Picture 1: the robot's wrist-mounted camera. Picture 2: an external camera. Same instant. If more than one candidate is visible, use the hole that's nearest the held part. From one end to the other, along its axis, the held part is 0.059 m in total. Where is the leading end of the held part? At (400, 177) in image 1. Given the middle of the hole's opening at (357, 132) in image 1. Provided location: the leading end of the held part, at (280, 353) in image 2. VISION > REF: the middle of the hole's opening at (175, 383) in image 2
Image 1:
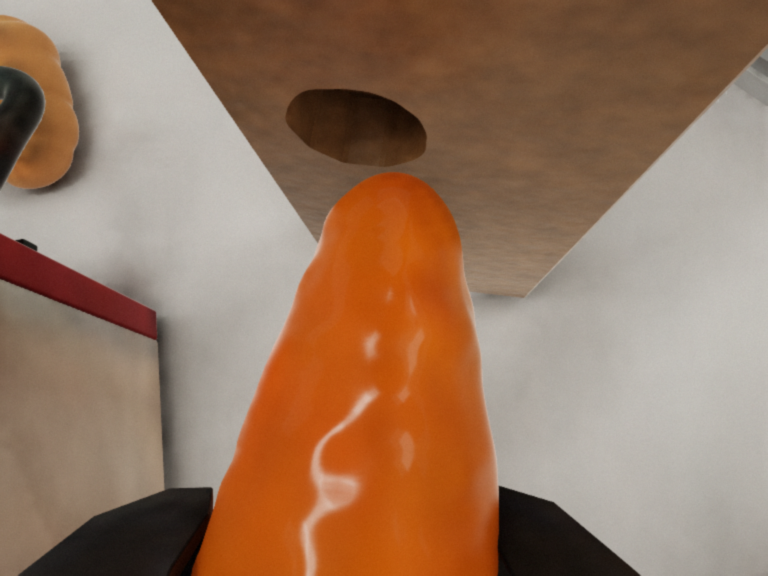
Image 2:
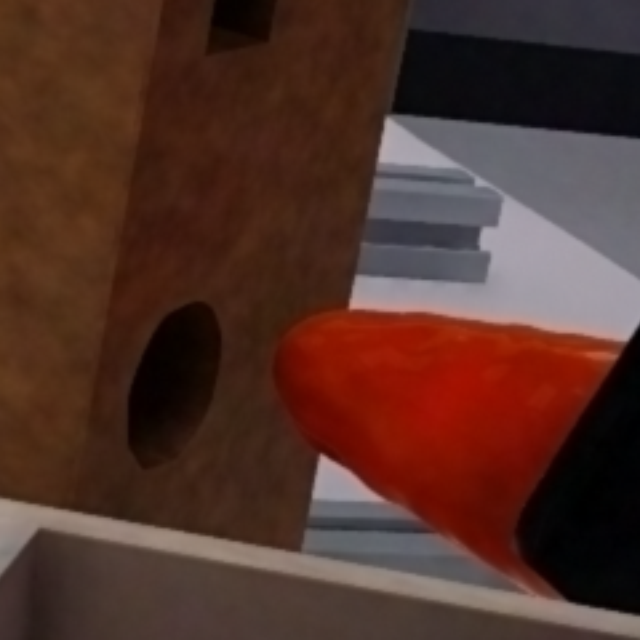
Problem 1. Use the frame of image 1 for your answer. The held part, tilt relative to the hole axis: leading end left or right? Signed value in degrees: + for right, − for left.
-1

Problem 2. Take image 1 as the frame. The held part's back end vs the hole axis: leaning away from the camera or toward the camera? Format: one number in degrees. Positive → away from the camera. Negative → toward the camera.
+1

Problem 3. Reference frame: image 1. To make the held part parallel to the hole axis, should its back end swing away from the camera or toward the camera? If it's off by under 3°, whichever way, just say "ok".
ok

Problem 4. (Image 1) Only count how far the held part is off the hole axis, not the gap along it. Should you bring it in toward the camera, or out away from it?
Out away from it

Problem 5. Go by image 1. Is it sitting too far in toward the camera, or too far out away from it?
Too far in toward the camera
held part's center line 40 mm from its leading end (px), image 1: (355, 541)
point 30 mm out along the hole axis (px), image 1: (320, 357)
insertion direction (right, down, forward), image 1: [0.14, -0.97, 0.21]
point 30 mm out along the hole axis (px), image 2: (422, 473)
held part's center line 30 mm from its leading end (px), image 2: (532, 447)
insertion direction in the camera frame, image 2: [-0.84, -0.27, 0.48]
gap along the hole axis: 8.1 mm
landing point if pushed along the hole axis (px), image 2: (216, 330)
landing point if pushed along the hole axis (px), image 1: (408, 116)

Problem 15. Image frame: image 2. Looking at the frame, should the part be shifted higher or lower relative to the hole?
Lower

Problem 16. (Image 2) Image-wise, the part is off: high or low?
High
